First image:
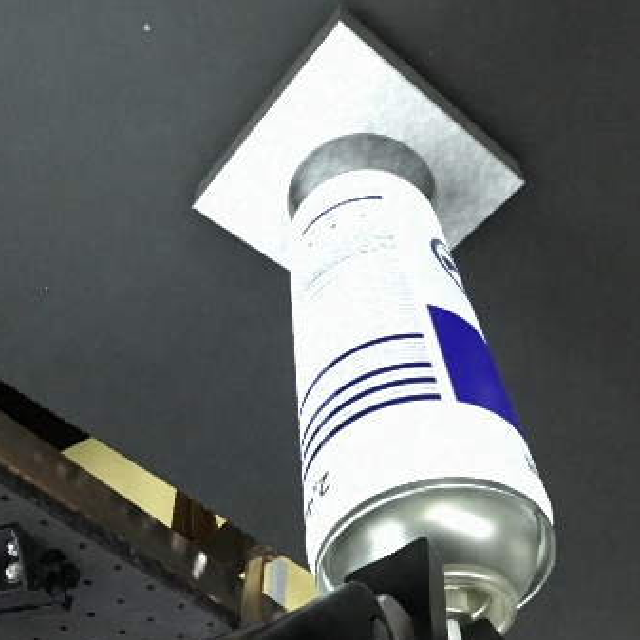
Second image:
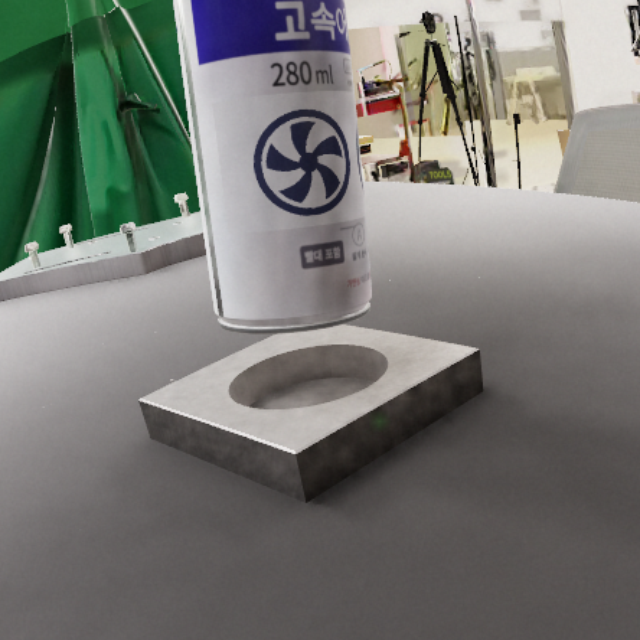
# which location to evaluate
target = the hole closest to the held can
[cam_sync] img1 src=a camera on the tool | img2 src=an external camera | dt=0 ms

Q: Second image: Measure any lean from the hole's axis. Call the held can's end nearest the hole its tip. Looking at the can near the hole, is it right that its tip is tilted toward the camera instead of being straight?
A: Yes
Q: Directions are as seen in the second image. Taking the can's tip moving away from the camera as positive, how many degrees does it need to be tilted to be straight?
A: 3.8°
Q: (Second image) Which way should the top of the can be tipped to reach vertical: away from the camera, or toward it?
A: toward
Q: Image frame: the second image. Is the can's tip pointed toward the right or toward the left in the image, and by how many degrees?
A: Toward the left, 5.4°
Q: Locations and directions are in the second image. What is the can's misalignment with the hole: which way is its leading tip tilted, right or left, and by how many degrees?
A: Left, 5.4 degrees
